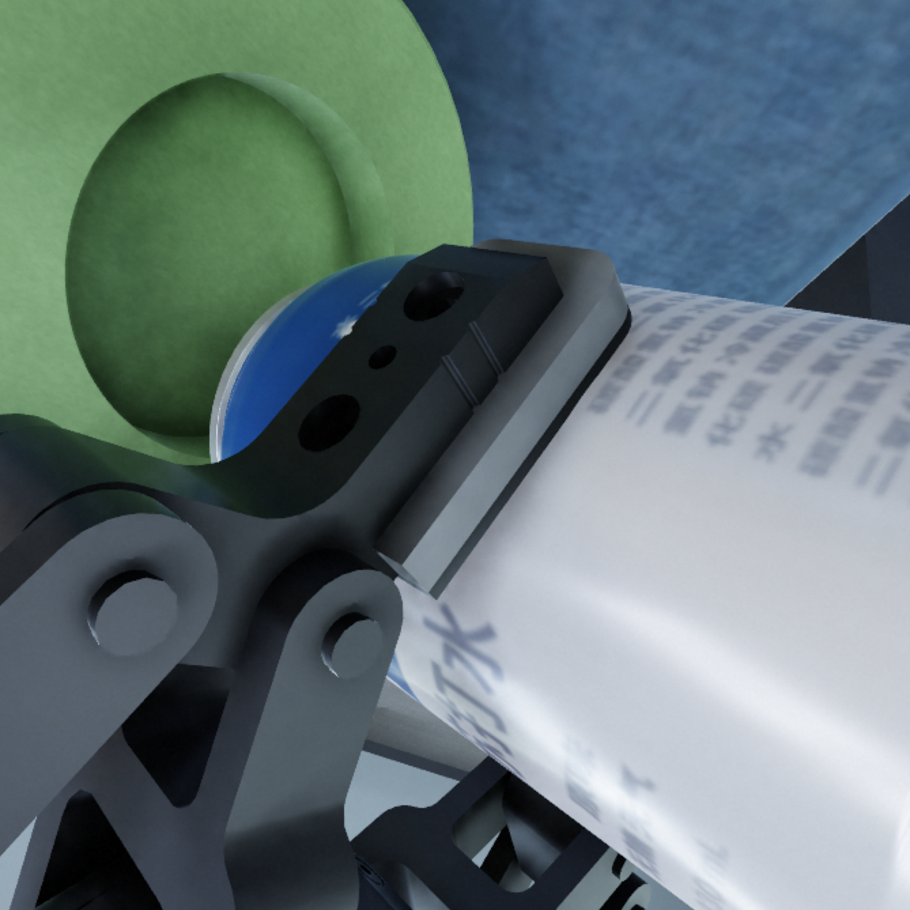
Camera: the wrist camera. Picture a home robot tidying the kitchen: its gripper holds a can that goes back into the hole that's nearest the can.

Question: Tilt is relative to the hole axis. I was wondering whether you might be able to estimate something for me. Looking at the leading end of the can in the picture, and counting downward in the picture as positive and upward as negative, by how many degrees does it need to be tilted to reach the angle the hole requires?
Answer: -2°
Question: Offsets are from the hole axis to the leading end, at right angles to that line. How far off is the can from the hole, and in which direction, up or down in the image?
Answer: 18.9 mm down
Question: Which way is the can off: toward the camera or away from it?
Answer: Away from the camera, 16.9 mm.
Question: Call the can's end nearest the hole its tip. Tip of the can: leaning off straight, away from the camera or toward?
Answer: Away
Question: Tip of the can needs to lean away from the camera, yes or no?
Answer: No
